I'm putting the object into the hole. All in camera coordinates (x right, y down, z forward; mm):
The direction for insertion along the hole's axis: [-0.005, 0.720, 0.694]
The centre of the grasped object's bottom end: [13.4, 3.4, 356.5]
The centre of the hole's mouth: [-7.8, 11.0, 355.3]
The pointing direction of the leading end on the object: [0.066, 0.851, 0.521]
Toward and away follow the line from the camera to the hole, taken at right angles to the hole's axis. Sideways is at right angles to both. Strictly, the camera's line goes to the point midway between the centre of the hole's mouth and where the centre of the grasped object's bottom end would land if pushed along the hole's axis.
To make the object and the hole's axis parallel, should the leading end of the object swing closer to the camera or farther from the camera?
Farther
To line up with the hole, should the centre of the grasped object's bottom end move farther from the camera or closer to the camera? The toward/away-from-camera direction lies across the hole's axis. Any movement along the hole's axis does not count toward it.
Closer
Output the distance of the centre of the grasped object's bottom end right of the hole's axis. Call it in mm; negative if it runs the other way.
21.1
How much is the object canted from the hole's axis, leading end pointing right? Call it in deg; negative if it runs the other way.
4
